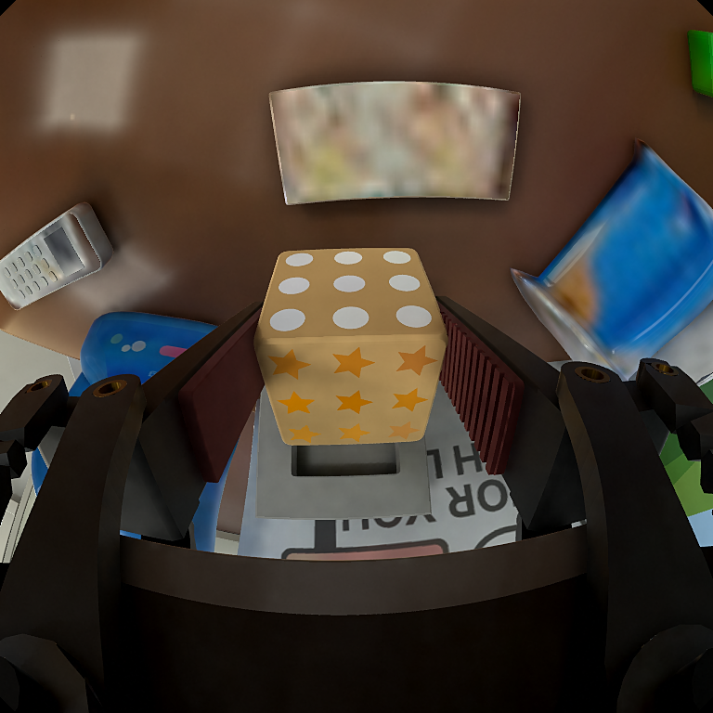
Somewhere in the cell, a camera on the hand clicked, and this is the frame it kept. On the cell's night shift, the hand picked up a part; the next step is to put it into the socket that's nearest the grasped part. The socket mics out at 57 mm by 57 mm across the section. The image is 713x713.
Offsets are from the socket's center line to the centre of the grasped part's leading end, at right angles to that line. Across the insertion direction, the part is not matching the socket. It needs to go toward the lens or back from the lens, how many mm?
Toward the lens, 4.8 mm.

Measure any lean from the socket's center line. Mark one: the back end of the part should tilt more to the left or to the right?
left

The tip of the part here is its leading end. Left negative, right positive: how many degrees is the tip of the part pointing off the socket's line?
-2°

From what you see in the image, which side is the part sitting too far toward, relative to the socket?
The right

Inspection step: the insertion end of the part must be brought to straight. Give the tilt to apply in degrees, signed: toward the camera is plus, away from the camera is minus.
-19°
